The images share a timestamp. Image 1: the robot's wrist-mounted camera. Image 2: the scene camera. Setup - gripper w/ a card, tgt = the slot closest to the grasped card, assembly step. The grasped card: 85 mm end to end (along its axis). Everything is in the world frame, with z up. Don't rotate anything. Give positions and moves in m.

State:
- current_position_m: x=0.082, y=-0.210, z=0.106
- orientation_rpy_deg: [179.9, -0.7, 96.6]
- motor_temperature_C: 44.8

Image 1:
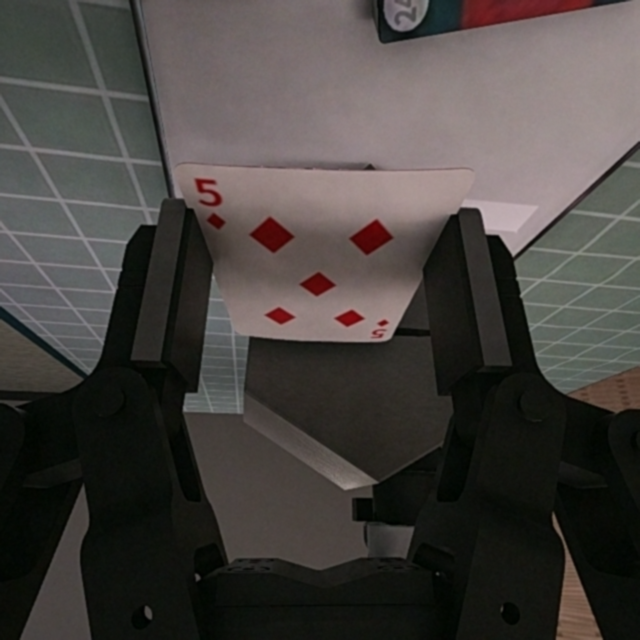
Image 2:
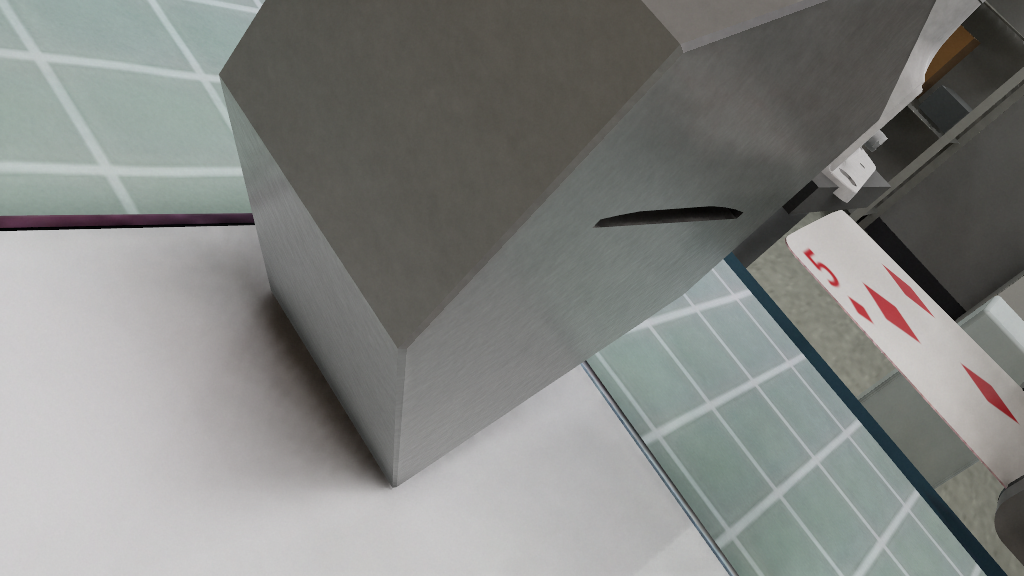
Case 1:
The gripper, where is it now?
x=0.082, y=-0.210, z=0.106
